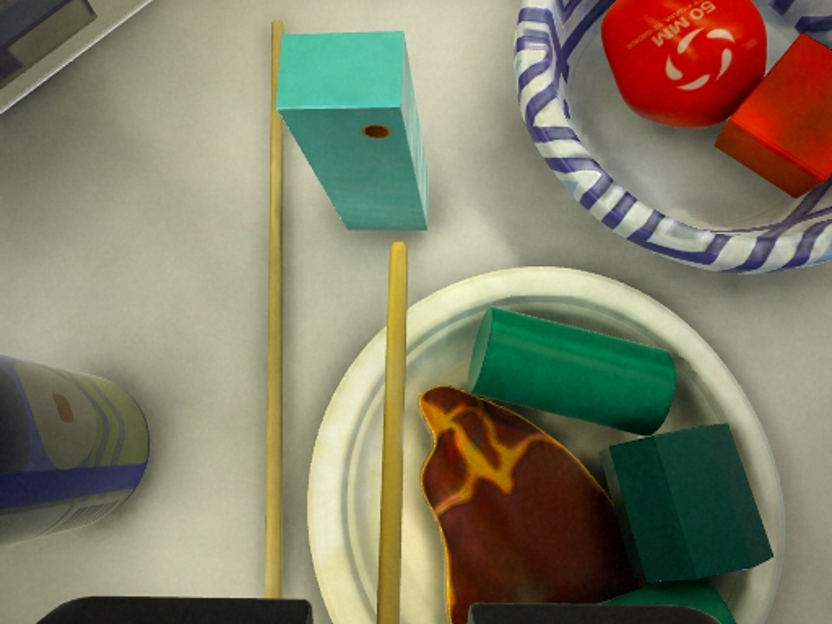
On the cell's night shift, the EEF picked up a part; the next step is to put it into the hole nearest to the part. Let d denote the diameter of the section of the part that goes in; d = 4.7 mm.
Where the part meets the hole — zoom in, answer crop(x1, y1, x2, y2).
crop(270, 70, 530, 330)
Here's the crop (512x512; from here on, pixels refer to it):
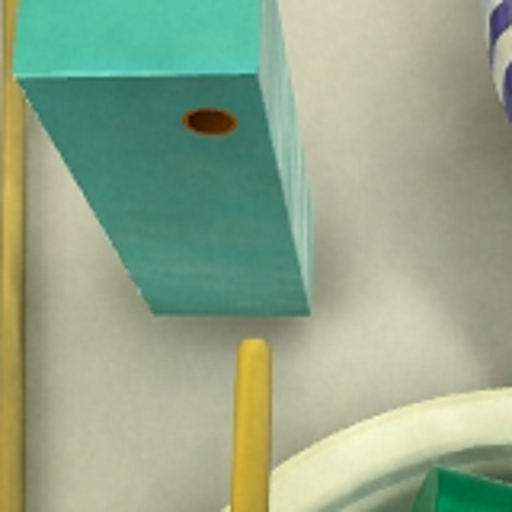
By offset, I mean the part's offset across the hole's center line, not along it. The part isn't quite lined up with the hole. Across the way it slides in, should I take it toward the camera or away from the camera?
toward
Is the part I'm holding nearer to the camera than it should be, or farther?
It's farther than it should be.
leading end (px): [254, 342]
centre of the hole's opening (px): [209, 121]
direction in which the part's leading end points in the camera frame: [0.02, -0.97, 0.23]
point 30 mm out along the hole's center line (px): [198, 342]
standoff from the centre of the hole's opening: 28.9 mm
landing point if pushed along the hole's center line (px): [263, 133]
